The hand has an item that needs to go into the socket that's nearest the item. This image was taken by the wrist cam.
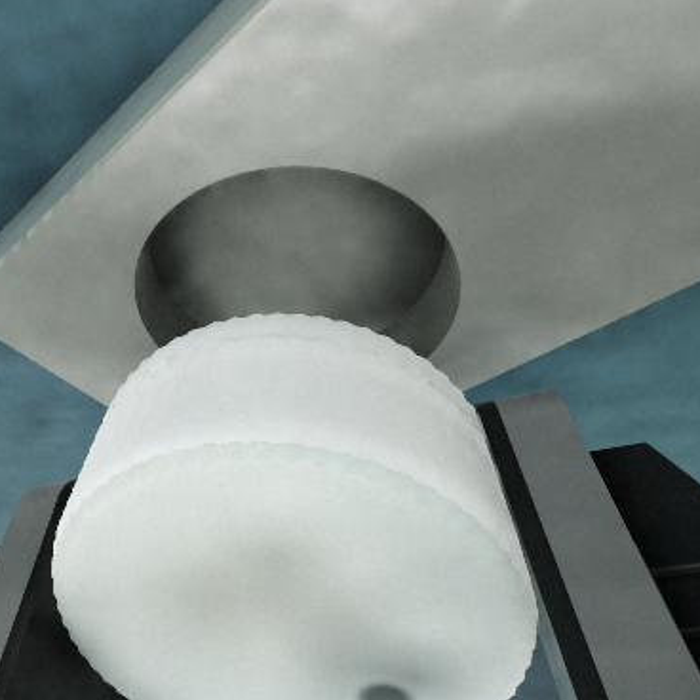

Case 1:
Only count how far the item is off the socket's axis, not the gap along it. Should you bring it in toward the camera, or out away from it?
In toward the camera
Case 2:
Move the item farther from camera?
No
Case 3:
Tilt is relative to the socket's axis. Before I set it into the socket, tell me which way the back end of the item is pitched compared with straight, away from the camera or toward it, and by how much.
Toward the camera by 14°
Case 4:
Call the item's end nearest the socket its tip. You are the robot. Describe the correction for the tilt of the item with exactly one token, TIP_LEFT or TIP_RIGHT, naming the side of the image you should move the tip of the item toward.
TIP_LEFT
